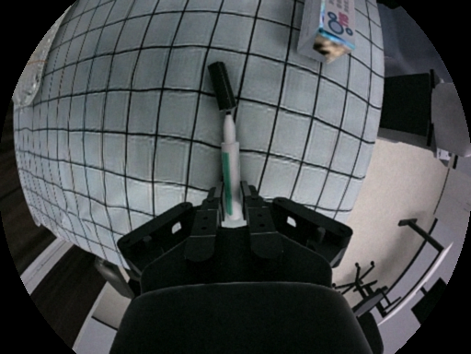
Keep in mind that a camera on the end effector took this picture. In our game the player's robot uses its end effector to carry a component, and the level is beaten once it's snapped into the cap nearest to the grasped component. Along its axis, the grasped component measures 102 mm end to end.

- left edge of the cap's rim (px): (222, 110)
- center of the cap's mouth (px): (228, 108)
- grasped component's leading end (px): (228, 111)

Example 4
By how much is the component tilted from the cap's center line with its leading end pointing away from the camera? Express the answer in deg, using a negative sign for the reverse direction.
-0.6
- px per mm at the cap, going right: 1.2
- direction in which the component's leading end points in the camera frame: [-0.05, -0.94, -0.34]
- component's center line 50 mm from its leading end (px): (231, 167)
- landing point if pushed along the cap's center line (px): (227, 109)
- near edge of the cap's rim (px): (228, 108)
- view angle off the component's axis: 86.8°
